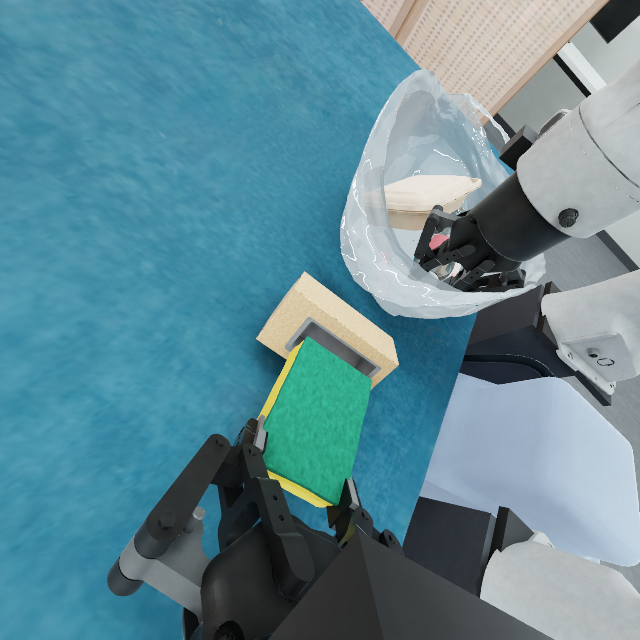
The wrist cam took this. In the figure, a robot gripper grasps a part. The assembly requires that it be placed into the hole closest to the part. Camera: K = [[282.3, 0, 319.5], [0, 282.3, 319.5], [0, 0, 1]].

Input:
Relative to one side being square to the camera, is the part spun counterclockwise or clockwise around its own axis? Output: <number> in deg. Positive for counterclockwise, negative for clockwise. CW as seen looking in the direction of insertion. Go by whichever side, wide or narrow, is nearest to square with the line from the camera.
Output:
-22
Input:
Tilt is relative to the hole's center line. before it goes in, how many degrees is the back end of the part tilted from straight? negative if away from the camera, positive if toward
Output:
-20°
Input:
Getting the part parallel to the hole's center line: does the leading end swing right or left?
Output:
Left
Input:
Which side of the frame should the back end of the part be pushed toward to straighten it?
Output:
Right
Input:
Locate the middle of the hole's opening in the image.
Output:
(332, 357)
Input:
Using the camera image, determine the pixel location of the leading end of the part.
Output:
(330, 364)
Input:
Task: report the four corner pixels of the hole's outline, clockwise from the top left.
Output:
(311, 320), (376, 367), (350, 391), (288, 348)
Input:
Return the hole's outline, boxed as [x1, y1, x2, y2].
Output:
[288, 320, 376, 391]
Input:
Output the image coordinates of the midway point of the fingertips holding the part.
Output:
(297, 452)
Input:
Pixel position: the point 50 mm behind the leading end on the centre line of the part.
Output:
(311, 416)
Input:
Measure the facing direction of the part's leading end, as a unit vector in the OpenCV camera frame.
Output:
[0.32, -0.67, 0.67]
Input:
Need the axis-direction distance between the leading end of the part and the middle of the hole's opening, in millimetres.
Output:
8.5 mm
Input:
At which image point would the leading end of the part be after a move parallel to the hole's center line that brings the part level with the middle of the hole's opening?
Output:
(331, 359)
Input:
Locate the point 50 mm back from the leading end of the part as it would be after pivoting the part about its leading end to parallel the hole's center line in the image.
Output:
(325, 404)
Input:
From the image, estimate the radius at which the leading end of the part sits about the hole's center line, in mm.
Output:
1.6 mm
